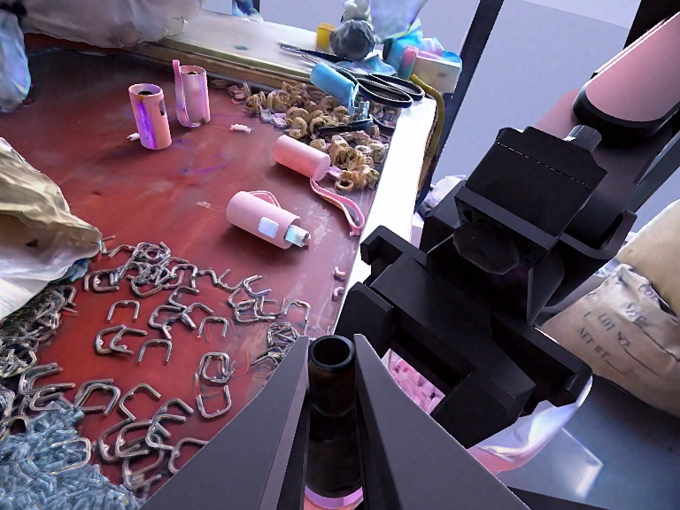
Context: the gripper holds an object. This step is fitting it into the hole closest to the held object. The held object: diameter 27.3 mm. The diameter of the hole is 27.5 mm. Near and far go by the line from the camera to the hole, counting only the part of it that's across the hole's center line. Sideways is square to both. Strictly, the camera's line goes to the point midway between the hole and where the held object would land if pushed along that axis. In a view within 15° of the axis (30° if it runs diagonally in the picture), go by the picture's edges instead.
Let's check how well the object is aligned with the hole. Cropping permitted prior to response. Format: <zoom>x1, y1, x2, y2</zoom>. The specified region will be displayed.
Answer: <zoom>250, 250, 510, 510</zoom>
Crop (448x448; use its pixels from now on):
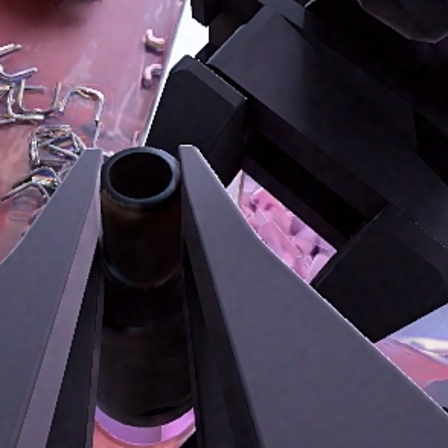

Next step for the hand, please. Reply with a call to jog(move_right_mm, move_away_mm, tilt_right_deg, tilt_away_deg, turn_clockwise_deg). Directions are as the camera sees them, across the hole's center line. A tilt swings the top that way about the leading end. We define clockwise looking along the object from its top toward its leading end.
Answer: jog(0.4, 0.2, 15, -8, 0)
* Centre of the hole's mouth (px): (144, 365)
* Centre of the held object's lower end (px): (146, 357)
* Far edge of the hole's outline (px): (174, 307)
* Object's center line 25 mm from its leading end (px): (143, 281)
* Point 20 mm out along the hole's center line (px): (160, 333)
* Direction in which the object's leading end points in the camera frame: [0.01, 0.86, 0.51]
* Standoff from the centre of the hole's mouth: 0.51 cm
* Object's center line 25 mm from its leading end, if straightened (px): (168, 314)
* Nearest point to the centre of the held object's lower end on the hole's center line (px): (148, 358)
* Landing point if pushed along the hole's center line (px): (142, 365)
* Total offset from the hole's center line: 0.04 cm
